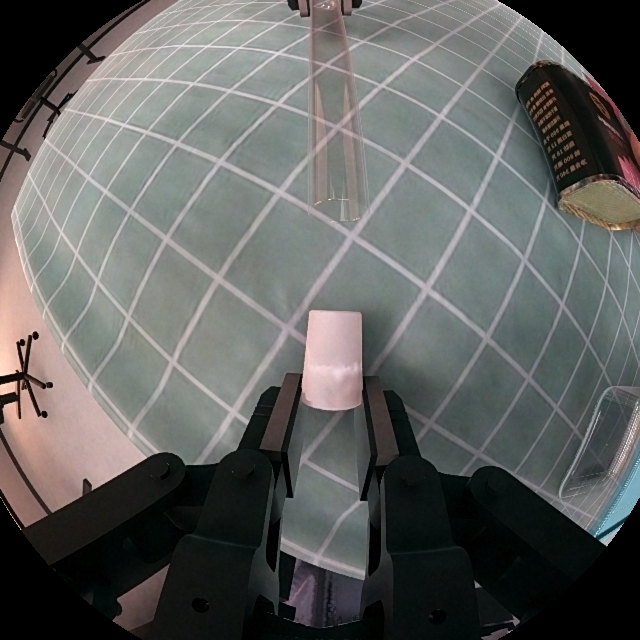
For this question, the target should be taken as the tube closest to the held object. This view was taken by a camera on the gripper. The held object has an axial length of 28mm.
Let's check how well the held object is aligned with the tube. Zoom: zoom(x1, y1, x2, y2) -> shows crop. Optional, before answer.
zoom(170, 140, 470, 440)
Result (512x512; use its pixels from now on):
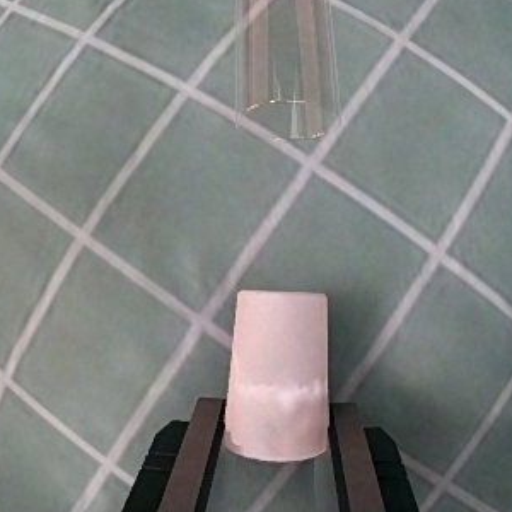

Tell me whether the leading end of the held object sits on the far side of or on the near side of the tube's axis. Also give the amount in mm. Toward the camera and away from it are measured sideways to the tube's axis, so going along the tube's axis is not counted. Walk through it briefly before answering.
Leading end at (282, 292), tube at (288, 124)
Gap along the axis ≈ 31.3 mm
Pushed straight in, it lands at (278, 125)
Its miss has a component of 0.6 px to the far side
Scale that way ≈ 1.99 px/mm
Offset = 0.6 / 1.99 = 0.3 mm
Final answer: far side, 0.3 mm

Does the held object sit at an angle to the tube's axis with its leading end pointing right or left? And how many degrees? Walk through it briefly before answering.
Leading end at (282, 292)
20 mm back along its center line: (277, 402)
If it were straight, that would be at (283, 401)
The difference has a component of 5.7 px left
At about 5.48 px/mm, that's 5.7 / 5.48 = 1.0 mm
Its tail end leans asin(1.0 / 20) = 3° that way, so its leading end points right
Final answer: right, 3°

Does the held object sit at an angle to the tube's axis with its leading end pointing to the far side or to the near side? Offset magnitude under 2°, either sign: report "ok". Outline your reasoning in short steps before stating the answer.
If it were straight, the held object would be seen about 90° from end-on
It's seen about 89° from end-on
Its tail end leans 90 - 89 = 1° to the near side, so its leading end points to the far side
Final answer: ok
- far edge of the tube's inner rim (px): (288, 141)
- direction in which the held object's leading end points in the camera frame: [0.04, -1.00, -0.02]
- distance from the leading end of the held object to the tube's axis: 1.9 mm
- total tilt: 3°
